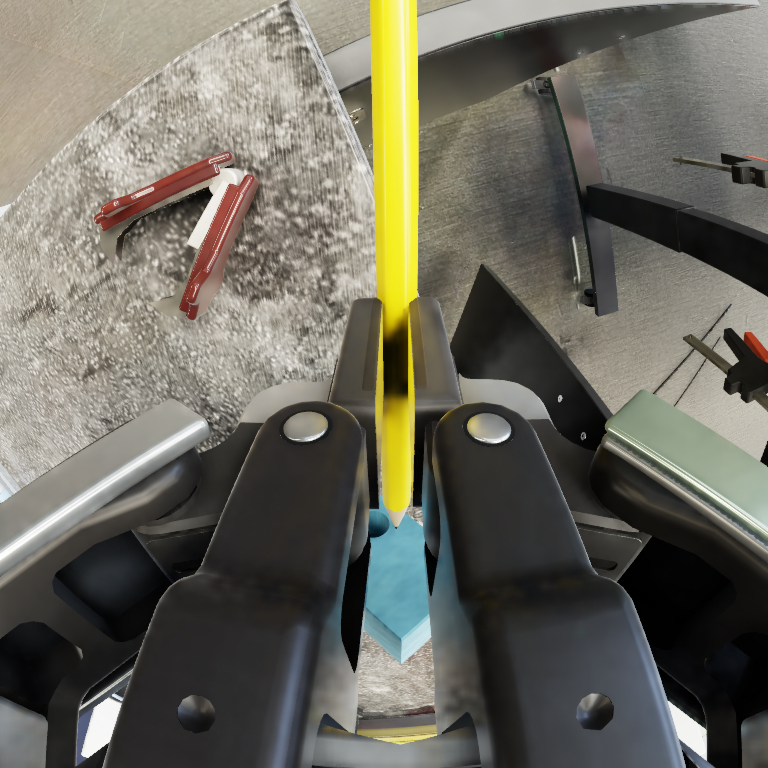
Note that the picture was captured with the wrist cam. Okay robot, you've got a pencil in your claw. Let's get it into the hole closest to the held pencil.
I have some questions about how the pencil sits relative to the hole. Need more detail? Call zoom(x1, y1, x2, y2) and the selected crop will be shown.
zoom(320, 450, 470, 600)
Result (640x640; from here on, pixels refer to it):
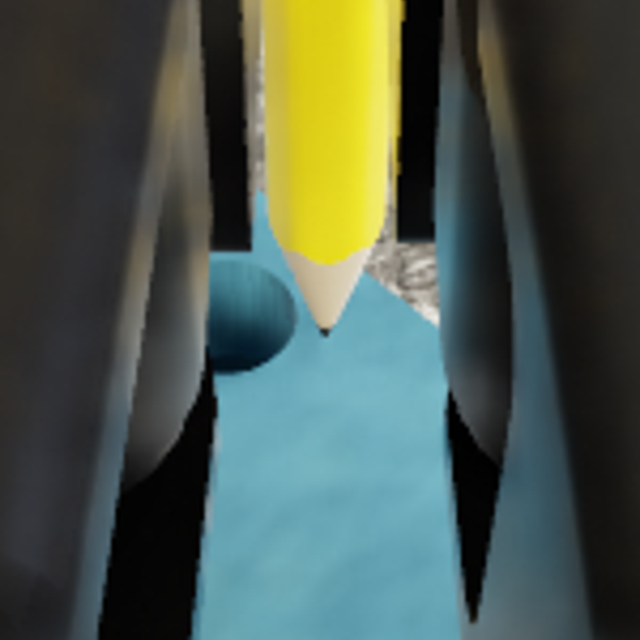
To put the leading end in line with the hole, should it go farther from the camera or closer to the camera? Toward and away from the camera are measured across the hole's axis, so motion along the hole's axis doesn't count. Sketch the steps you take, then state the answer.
Leading end at (325, 336), hole at (223, 316)
Gap along the axis ≈ 0.5 mm
Pushed straight in, it lands at (325, 340)
Its miss has a component of 28.3 px closer to the camera
Scale that way ≈ 10.43 px/mm
Offset = 28.3 / 10.43 = 2.7 mm
So: farther
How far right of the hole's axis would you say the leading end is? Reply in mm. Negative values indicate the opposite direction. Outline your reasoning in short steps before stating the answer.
Leading end at (325, 336), hole at (223, 316)
Gap along the axis ≈ 0.5 mm
Pushed straight in, it lands at (325, 340)
Its miss has a component of 100.8 px right
Scale that way ≈ 13.38 px/mm
Offset = 100.8 / 13.38 = 7.5 mm
So: 7.5
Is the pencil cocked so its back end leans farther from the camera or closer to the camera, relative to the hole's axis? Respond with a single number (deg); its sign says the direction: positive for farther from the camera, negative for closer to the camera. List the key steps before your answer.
If it were straight, the pencil would be seen about 37° from end-on
It's seen about 36° from end-on
Its back end leans 37 - 36 = 1° closer to the camera, so its leading end points farther from the camera
So: -1
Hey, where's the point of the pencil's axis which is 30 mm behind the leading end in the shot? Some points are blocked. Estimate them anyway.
(327, 54)
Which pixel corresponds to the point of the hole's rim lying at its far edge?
(222, 260)
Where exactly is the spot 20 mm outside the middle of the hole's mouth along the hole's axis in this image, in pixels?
(209, 136)
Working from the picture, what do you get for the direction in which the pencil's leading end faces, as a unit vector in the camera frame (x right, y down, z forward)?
[0.02, 0.83, 0.55]
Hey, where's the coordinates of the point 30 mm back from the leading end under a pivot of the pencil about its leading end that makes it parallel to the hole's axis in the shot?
(322, 46)
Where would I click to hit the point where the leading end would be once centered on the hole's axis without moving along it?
(223, 312)
